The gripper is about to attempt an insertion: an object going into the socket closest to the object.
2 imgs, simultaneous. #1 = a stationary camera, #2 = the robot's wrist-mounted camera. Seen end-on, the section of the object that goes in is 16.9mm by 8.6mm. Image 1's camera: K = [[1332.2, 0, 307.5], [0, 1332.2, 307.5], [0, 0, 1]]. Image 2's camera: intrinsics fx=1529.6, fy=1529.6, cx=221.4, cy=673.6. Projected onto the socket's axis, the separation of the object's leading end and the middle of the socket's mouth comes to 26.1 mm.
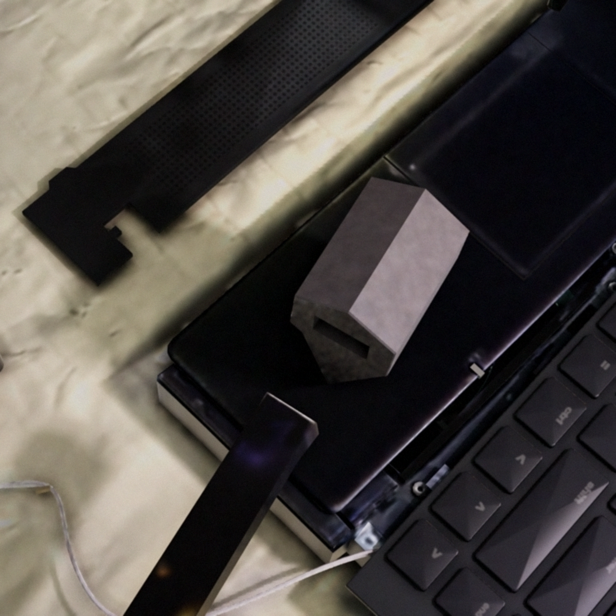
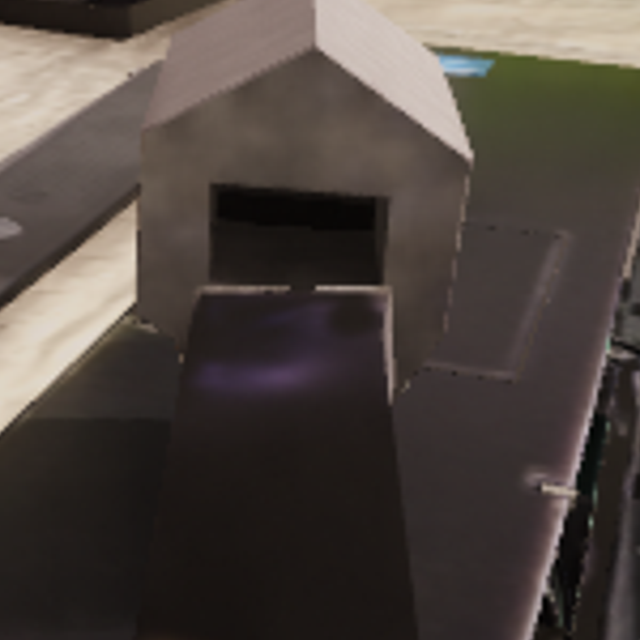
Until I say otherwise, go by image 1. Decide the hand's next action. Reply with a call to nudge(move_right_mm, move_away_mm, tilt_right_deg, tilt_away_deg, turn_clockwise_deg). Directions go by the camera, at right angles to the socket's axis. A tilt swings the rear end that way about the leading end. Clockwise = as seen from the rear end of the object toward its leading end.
nudge(0.2, 0.2, 0, -1, 7)

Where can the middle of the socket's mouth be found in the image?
(340, 337)

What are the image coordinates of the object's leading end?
(294, 411)

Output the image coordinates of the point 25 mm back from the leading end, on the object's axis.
(246, 486)

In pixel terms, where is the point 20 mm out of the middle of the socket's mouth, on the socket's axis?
(305, 394)

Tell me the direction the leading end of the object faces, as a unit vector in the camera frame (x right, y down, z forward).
[0.51, -0.79, 0.34]

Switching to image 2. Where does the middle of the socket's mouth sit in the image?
(297, 240)

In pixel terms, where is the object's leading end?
(296, 332)

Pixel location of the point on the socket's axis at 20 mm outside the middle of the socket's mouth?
(297, 310)

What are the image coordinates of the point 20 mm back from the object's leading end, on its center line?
(292, 435)

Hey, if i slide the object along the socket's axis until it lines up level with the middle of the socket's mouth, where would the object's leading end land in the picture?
(296, 237)

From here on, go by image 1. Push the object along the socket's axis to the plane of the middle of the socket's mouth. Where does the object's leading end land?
(340, 337)
